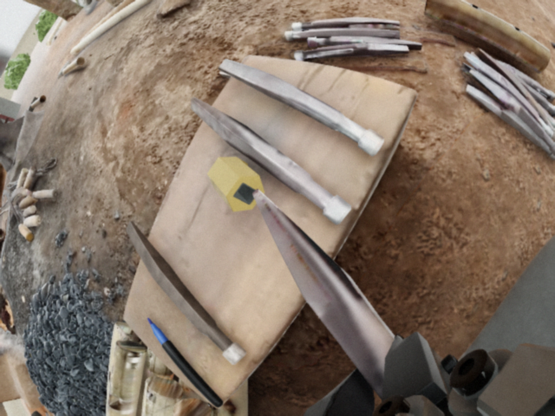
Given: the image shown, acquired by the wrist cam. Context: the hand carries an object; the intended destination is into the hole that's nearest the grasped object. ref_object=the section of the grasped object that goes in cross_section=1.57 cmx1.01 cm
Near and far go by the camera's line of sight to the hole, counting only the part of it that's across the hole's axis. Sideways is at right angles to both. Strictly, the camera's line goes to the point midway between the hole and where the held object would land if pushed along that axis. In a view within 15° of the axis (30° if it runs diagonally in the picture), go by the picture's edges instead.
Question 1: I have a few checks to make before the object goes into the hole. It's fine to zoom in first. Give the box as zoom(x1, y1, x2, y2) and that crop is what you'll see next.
zoom(210, 120, 340, 250)
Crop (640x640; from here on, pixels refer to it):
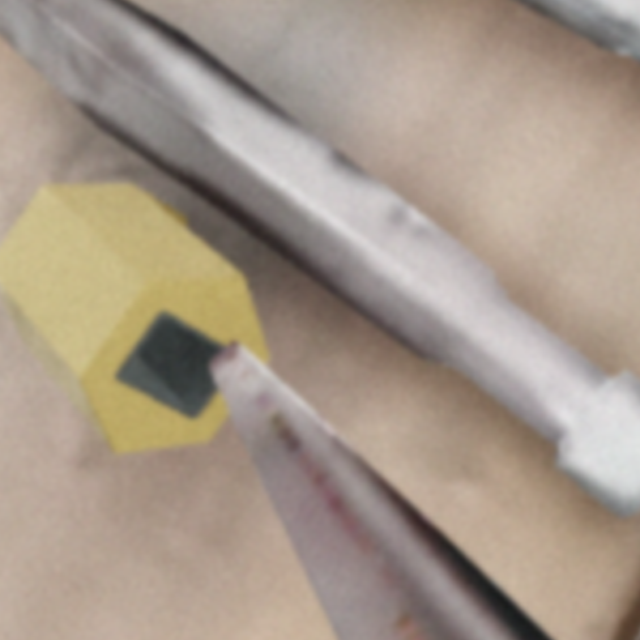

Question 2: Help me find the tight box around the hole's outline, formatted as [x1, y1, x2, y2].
[121, 316, 234, 414]

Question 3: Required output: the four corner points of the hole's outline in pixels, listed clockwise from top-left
[164, 316], [234, 358], [193, 414], [121, 376]

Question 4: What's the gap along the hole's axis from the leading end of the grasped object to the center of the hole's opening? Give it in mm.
19 mm

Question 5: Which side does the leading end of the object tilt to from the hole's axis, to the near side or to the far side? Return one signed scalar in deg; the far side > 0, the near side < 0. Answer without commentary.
9

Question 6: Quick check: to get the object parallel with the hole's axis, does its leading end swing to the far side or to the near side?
Near side

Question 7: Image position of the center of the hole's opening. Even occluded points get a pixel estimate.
[179, 367]

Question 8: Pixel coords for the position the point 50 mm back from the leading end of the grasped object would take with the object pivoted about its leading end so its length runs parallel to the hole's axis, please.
[475, 590]

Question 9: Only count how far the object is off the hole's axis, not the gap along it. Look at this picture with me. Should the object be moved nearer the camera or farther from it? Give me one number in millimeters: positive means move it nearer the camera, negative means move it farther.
-6 mm

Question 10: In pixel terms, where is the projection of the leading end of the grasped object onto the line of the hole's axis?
[242, 430]

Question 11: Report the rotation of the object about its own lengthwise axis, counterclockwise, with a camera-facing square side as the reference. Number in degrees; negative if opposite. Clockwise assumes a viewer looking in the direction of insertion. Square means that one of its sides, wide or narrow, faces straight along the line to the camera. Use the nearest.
8

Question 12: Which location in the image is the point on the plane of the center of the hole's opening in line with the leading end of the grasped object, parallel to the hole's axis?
[185, 318]

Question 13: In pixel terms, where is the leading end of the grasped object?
[250, 379]

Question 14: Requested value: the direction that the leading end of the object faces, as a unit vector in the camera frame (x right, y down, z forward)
[-0.40, -0.51, 0.76]
